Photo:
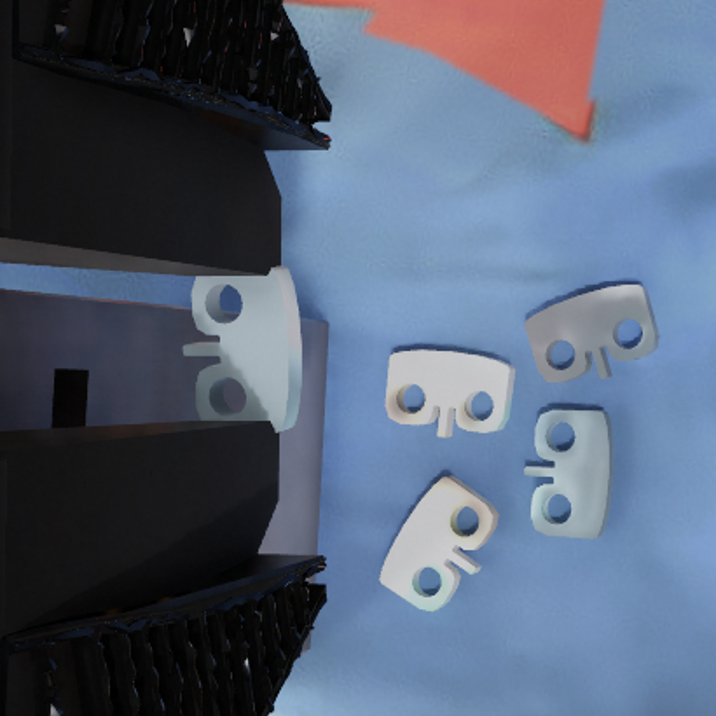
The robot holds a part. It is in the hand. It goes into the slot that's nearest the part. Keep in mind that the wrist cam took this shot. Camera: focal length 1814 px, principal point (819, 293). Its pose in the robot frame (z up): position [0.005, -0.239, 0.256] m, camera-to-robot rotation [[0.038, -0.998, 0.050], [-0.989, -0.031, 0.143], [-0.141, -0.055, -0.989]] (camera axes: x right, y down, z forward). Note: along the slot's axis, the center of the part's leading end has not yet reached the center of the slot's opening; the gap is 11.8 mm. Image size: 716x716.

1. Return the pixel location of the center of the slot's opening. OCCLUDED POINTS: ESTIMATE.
(66, 467)

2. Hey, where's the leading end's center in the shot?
(190, 348)

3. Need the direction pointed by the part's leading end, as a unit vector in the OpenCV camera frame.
[-0.99, 0.00, 0.16]

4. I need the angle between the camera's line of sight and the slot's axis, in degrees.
60 degrees

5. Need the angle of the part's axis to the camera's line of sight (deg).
62 degrees

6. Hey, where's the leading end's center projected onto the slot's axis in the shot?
(168, 472)

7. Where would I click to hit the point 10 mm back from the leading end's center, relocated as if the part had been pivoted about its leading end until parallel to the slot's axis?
(276, 351)

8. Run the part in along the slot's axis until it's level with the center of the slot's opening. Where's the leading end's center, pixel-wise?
(90, 344)

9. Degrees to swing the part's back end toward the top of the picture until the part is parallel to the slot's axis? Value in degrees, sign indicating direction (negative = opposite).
-2

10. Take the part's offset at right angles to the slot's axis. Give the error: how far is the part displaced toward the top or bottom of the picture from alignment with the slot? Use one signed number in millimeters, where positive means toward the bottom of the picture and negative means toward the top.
-14 mm

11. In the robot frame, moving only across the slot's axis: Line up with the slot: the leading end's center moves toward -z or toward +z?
+z

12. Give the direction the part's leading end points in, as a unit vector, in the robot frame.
[-0.03, 1.00, -0.02]

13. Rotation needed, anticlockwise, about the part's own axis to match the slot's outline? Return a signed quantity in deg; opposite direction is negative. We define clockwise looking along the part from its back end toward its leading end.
-8

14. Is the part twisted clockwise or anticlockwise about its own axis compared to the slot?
anticlockwise

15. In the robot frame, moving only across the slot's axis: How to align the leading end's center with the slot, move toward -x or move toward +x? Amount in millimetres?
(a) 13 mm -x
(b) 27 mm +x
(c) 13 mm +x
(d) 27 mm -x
a

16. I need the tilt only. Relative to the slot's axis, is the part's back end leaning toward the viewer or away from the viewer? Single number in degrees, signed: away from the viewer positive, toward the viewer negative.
-1

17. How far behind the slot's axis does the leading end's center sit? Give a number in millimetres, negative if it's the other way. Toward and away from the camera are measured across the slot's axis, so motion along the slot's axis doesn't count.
3

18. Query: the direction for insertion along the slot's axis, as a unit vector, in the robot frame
[0.00, 1.00, 0.00]

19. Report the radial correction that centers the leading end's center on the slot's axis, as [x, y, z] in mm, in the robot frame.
[-13.5, 0.0, 3.4]

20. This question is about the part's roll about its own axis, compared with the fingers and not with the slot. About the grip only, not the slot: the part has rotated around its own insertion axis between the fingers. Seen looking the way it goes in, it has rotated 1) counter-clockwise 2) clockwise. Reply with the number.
1

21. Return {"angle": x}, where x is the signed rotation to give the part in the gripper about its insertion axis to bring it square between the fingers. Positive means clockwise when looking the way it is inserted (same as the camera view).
{"angle": 7}
